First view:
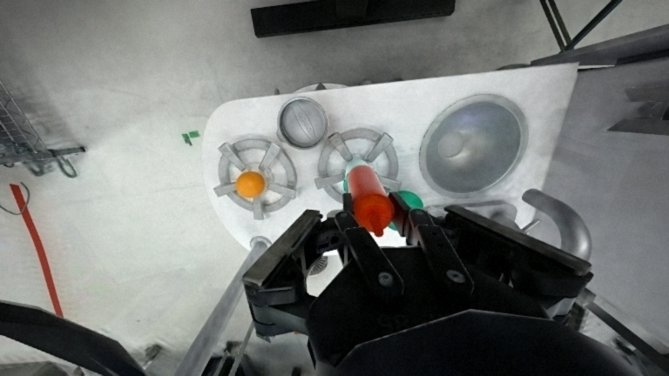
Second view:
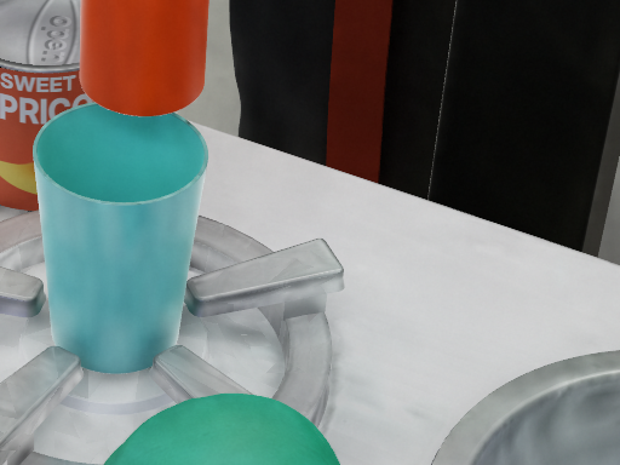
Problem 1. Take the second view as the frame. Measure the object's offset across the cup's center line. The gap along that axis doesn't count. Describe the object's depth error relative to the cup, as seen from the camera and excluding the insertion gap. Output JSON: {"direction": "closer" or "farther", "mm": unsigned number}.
{"direction": "farther", "mm": 13}
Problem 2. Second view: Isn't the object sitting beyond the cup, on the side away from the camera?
Yes
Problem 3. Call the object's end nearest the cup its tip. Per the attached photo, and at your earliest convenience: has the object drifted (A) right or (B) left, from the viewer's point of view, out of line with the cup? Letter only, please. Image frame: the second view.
A
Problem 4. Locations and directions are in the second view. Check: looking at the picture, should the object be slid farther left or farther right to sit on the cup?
Farther left
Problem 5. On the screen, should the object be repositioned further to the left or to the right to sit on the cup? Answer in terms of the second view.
It should be repositioned further to the left.
